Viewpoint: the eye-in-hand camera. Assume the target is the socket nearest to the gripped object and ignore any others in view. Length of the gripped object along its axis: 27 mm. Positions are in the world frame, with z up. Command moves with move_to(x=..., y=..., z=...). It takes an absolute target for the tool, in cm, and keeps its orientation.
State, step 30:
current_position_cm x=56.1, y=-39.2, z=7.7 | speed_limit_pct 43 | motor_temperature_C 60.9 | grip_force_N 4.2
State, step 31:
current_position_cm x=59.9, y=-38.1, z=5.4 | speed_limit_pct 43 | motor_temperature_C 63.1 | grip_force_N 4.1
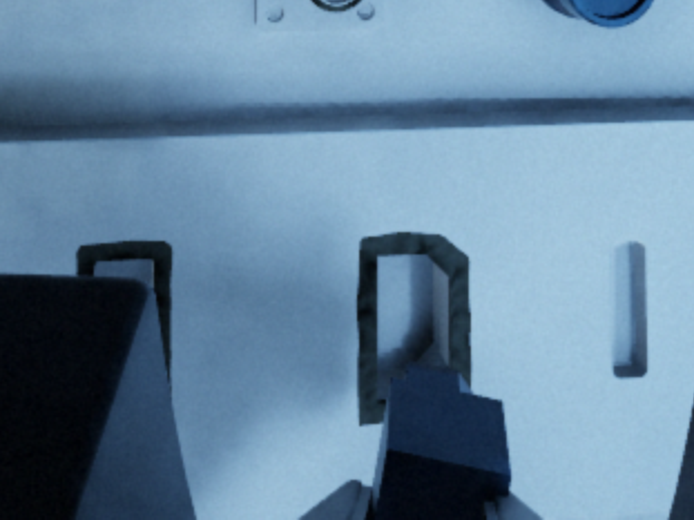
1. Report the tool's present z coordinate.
5.4 cm
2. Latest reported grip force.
4.1 N
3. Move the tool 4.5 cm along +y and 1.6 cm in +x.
move_to(x=61.5, y=-33.6, z=5.4)
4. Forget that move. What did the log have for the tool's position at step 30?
x=56.1, y=-39.2, z=7.7
